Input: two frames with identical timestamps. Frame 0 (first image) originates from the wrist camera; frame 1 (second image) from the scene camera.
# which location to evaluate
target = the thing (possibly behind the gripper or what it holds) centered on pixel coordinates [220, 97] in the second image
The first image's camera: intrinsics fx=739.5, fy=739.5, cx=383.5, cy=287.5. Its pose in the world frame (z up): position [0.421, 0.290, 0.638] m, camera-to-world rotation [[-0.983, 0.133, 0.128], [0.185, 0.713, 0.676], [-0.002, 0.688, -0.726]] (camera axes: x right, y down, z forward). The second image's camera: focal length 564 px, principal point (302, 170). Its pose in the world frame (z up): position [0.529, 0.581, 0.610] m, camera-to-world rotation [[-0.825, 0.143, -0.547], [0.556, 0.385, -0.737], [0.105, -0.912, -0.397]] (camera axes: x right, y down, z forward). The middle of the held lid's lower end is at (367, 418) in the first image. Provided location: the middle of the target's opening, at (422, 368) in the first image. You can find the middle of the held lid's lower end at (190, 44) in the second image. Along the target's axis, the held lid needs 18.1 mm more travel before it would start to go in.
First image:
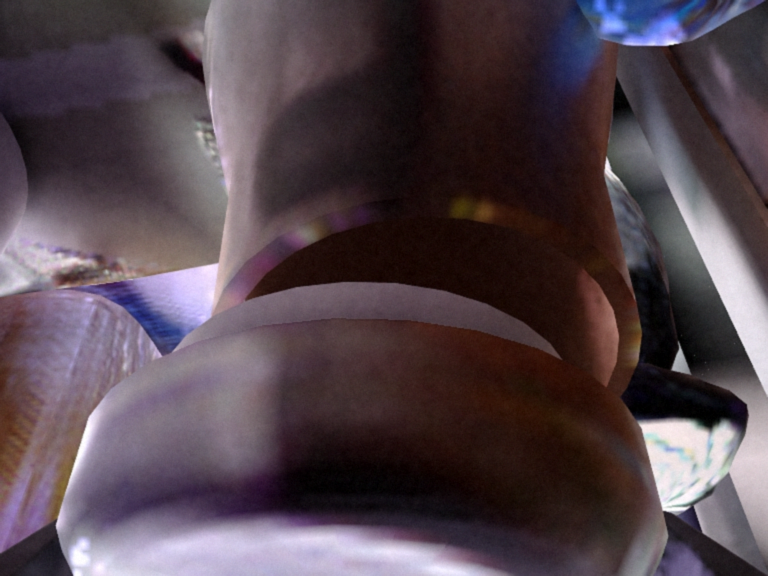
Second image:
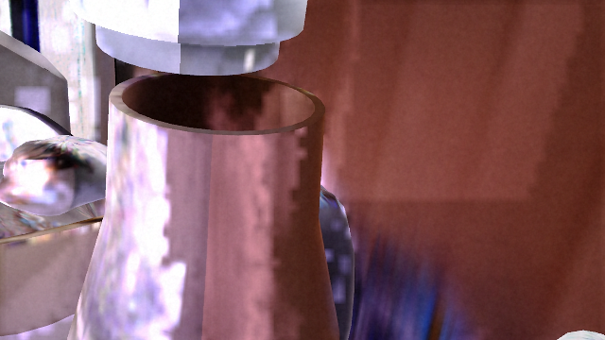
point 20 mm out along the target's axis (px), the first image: (427, 459)
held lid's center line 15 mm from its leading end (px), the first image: (365, 505)
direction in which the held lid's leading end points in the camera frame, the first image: [0.00, -0.75, 0.66]
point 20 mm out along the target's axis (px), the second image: (223, 45)
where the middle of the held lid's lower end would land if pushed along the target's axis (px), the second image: (189, 91)
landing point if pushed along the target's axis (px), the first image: (368, 335)
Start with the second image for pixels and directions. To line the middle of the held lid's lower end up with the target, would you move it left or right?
right
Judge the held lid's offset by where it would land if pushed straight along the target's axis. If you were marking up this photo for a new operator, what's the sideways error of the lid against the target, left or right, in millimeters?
Left, 12.0 mm
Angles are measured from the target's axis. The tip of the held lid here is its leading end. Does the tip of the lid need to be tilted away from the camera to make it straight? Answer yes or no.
no
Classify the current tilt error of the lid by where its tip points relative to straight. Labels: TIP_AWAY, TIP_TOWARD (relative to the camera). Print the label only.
TIP_AWAY
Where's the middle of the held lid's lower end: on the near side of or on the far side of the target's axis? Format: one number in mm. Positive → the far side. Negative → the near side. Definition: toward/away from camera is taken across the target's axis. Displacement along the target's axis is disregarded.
+6.1
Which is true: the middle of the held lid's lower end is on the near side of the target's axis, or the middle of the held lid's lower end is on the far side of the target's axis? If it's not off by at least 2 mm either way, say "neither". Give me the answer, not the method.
far side
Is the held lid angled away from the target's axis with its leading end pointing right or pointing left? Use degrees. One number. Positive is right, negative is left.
-1
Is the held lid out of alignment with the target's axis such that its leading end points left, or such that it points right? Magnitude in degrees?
left, 1°
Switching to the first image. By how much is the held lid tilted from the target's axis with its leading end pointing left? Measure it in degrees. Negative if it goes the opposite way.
0
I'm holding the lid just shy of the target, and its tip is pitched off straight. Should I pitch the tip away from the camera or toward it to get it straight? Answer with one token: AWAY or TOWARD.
AWAY
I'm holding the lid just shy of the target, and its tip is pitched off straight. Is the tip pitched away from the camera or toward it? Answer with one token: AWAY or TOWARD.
TOWARD
